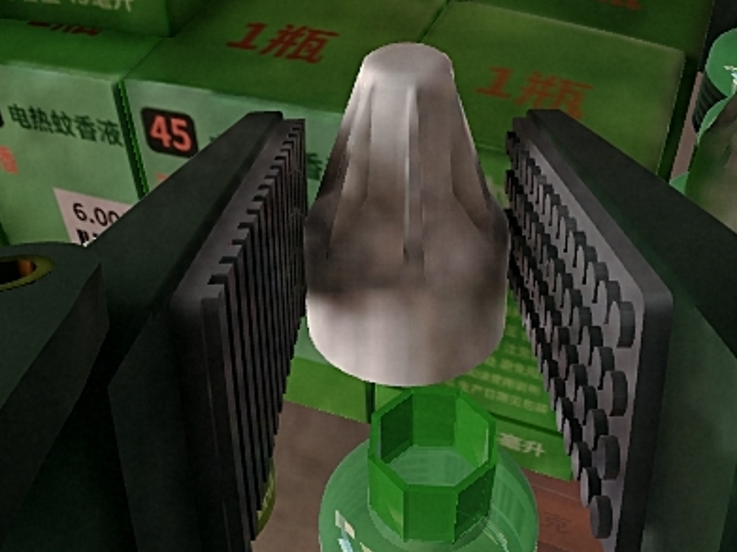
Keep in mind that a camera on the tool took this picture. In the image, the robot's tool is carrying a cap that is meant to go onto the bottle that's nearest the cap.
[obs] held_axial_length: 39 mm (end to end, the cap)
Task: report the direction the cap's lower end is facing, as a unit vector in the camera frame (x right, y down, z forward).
[-0.02, 0.66, 0.75]
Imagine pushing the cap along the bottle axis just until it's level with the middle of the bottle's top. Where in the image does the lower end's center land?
(405, 424)
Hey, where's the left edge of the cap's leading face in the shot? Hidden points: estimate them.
(308, 314)
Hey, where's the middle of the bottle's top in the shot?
(433, 438)
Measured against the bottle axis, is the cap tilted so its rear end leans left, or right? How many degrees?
Left, 1°
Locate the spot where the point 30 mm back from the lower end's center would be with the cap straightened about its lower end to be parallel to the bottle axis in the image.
(408, 142)
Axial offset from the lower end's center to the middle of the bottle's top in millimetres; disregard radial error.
25.8 mm
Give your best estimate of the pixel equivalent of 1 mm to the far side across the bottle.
5.3
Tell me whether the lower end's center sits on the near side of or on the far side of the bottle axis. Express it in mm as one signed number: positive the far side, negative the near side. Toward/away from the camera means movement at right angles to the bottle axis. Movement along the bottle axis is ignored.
2.5
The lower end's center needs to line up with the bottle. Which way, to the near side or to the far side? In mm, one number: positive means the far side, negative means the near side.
-2.5
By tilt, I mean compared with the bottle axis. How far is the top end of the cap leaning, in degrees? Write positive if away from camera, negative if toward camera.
+6°
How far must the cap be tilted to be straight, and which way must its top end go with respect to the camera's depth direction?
6 degrees, top end toward the camera
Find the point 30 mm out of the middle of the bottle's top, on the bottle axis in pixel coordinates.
(439, 310)
